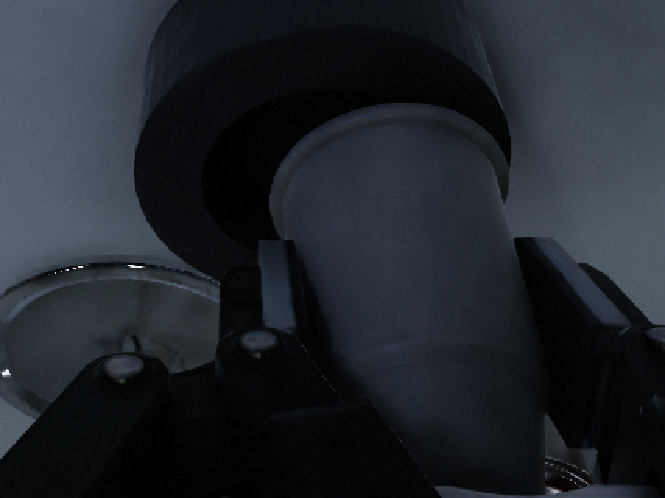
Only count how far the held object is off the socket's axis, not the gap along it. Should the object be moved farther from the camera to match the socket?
Yes
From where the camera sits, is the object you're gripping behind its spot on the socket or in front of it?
In front
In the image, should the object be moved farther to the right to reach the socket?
No
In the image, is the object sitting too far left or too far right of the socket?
Right
